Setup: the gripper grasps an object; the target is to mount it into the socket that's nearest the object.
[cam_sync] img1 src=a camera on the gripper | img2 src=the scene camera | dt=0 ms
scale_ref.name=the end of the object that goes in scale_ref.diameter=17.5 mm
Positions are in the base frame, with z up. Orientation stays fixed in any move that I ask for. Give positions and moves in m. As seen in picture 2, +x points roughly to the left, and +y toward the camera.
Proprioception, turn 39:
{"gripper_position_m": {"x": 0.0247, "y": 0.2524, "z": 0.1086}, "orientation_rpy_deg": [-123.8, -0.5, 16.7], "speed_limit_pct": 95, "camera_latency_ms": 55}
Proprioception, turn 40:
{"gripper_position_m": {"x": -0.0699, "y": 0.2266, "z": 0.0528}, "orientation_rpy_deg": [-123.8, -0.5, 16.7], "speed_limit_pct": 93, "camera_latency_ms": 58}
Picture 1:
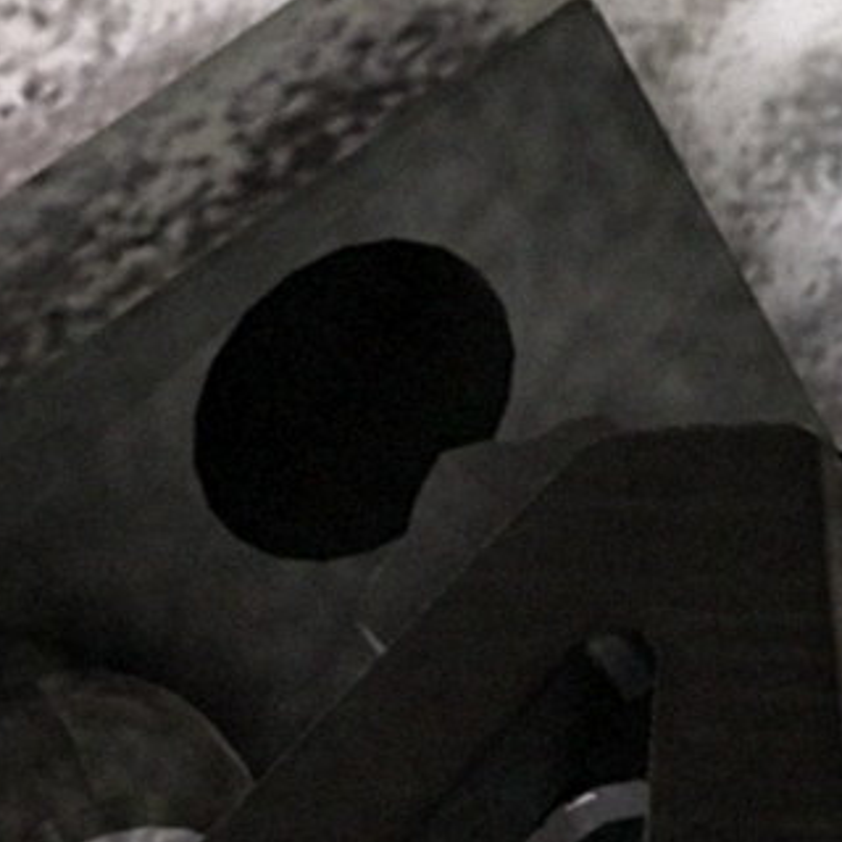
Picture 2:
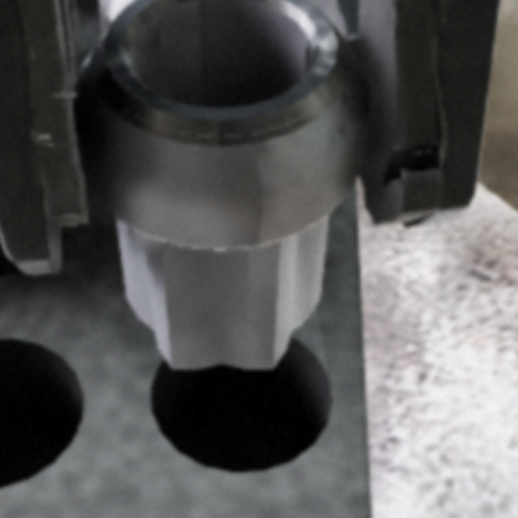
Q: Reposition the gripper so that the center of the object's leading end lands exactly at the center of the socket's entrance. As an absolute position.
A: {"x": -0.0716, "y": 0.2265, "z": 0.0387}

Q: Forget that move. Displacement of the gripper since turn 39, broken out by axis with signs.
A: {"x": -0.0946, "y": -0.0258, "z": -0.0558}
